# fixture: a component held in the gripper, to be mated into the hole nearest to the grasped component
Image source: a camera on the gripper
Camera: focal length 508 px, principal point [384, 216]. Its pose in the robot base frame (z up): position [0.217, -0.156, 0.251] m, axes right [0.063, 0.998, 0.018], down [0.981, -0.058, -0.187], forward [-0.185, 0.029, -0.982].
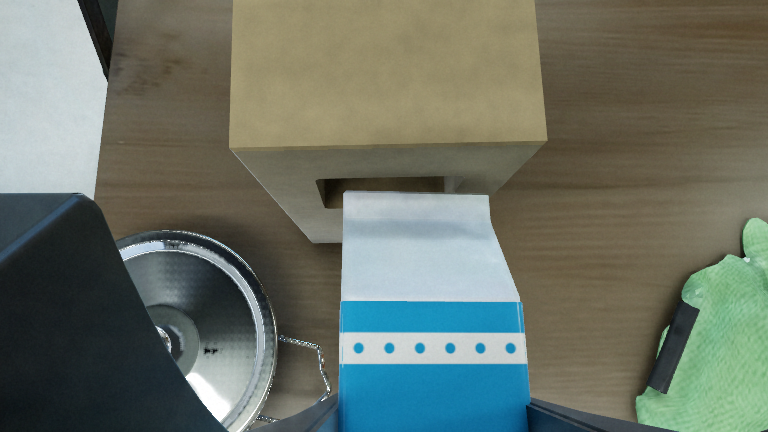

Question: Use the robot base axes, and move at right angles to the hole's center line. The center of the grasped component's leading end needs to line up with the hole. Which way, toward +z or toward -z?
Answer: -z

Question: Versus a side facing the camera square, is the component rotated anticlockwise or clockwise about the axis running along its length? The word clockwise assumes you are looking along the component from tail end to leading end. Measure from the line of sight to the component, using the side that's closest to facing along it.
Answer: Clockwise

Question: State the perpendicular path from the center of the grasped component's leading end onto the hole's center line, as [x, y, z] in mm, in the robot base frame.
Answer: [-0.2, -7.0, -18.2]

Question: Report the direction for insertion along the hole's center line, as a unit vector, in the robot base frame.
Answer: [-1.00, 0.03, 0.00]

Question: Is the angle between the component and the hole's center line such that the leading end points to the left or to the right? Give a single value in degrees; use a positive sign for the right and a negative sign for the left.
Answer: 1

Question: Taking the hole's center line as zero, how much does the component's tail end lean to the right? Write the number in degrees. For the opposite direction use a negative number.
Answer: -1

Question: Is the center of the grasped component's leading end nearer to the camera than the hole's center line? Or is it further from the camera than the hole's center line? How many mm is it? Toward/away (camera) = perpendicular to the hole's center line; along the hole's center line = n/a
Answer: 17.8 mm nearer

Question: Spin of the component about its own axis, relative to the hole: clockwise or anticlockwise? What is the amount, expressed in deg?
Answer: 3 degrees clockwise

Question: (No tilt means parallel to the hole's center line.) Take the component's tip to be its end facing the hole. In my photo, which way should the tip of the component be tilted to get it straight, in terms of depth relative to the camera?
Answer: Toward the camera

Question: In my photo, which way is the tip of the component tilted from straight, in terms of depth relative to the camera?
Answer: Away from the camera

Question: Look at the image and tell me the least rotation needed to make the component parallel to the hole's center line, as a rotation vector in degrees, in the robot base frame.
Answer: [0, 5, 1]
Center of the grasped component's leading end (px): [416, 191]
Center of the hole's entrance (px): [387, 194]
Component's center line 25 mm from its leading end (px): [419, 287]
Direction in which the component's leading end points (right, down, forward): [-0.01, -0.96, 0.26]
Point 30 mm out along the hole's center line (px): [390, 296]
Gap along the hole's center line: 3.8 mm
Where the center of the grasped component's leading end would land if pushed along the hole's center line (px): [415, 177]
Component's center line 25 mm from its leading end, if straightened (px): [420, 288]
